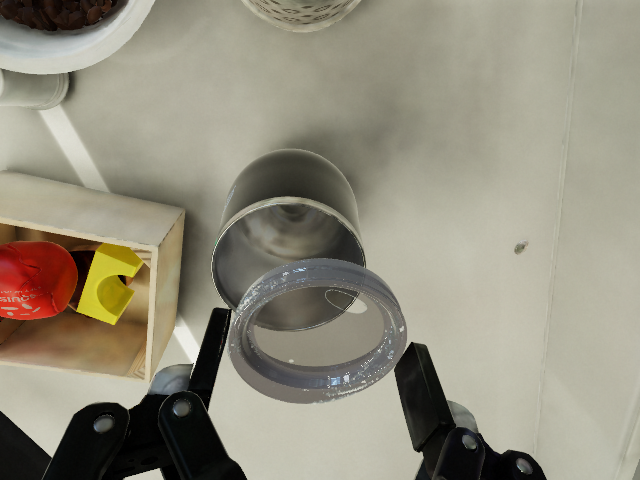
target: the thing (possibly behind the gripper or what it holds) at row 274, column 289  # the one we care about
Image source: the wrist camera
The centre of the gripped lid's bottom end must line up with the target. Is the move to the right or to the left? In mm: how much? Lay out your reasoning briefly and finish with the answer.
Leading end at (317,319), target at (289,274)
Gap along the axis ≈ 24.5 mm
Pushed straight in, it lands at (315,287)
Its miss has a component of 25.9 px to the right
Scale that way ≈ 1.93 px/mm
Offset = 25.9 / 1.93 = 13.4 mm
Final answer: 13.4 mm left
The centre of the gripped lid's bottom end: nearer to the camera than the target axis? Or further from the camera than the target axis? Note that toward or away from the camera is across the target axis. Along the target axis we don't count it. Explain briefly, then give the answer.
Leading end at (317,319), target at (289,274)
Gap along the axis ≈ 24.5 mm
Pushed straight in, it lands at (315,287)
Its miss has a component of 14.3 px further from the camera
Scale that way ≈ 1.58 px/mm
Offset = 14.3 / 1.58 = 9.1 mm
Final answer: further
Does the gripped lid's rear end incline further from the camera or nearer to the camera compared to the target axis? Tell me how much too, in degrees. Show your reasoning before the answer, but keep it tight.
If it were straight, the gripped lid would be seen about 42° from end-on
It's seen about 48° from end-on
Its rear end leans 48 - 42 = 6° further from the camera, so its leading end points nearer to the camera
Final answer: 6° further
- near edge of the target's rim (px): (287,204)
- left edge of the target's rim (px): (213,275)
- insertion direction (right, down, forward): [-0.05, -0.48, 0.88]
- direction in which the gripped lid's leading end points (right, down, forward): [-0.04, -0.57, 0.82]
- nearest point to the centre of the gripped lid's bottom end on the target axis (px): (288,304)
